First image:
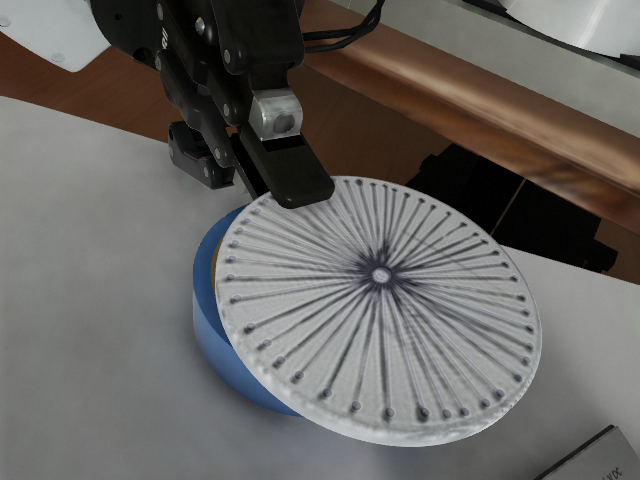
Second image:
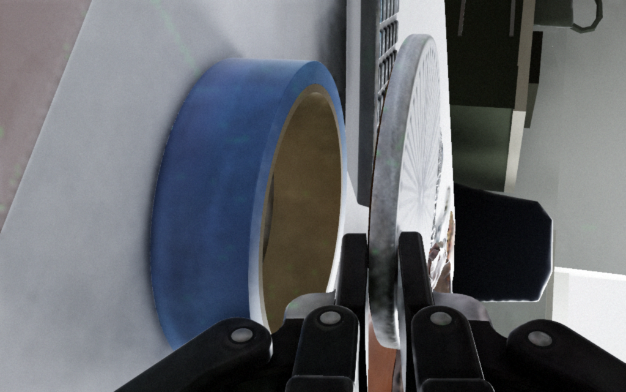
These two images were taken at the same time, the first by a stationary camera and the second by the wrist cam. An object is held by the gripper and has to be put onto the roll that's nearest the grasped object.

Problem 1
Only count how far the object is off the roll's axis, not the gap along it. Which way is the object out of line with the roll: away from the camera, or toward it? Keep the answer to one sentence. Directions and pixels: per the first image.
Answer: It is out of line toward the camera.
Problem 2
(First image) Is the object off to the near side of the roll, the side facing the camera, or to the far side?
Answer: near
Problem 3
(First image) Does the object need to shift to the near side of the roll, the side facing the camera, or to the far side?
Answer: far
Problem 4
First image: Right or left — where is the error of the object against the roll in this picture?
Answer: Right
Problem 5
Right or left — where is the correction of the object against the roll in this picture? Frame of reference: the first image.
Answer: Left
